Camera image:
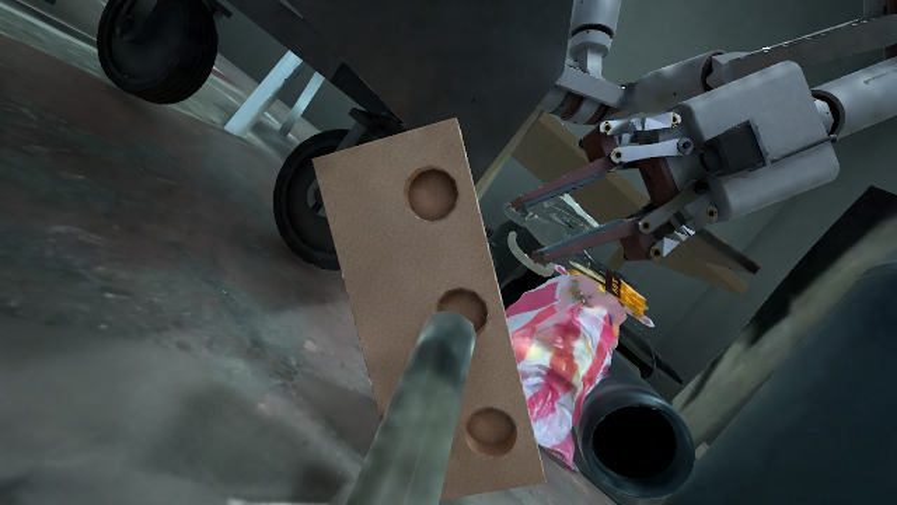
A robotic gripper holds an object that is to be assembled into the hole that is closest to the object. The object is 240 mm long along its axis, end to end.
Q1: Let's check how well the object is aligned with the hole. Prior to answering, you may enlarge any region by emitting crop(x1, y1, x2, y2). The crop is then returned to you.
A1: crop(280, 175, 610, 505)
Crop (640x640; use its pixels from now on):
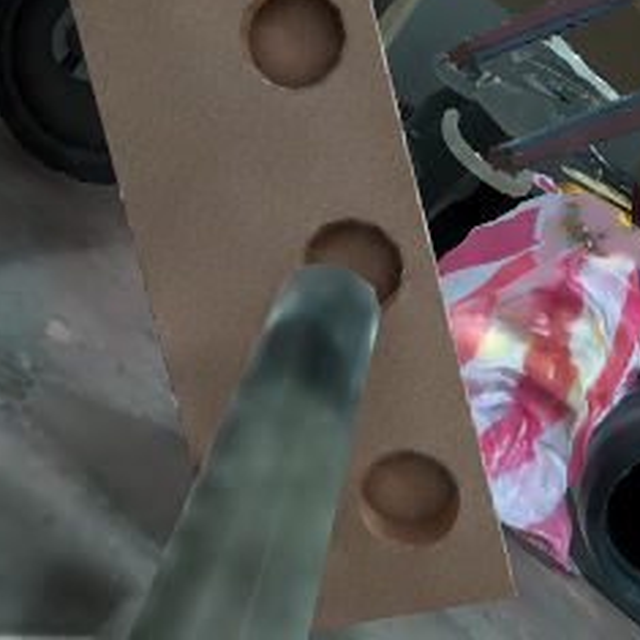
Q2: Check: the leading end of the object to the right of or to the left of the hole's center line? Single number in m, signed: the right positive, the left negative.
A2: -0.003
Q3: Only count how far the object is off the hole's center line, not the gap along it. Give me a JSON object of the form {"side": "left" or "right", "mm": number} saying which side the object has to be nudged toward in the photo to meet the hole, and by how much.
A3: {"side": "right", "mm": 3}
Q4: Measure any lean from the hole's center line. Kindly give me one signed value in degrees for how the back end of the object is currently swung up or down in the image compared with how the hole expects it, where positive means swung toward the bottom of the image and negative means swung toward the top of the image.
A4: +24°
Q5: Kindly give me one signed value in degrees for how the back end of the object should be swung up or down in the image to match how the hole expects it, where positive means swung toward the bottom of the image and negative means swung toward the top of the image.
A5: -24°
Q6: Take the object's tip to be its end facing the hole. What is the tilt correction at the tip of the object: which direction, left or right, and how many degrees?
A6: Left, 8°
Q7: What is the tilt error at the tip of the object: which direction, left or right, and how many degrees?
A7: Right, 8°
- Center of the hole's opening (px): (350, 271)
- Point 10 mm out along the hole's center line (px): (348, 279)
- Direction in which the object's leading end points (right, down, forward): [0.24, -0.46, 0.85]
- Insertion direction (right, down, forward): [0.11, -0.07, 0.99]
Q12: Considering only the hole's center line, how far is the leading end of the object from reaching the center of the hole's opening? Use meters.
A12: Can't tell exactly from nearly end-on: roughly 0.027 to 0.051 m. A look from the side would settle it.
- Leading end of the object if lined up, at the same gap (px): (341, 299)
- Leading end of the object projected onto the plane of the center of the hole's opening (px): (341, 273)
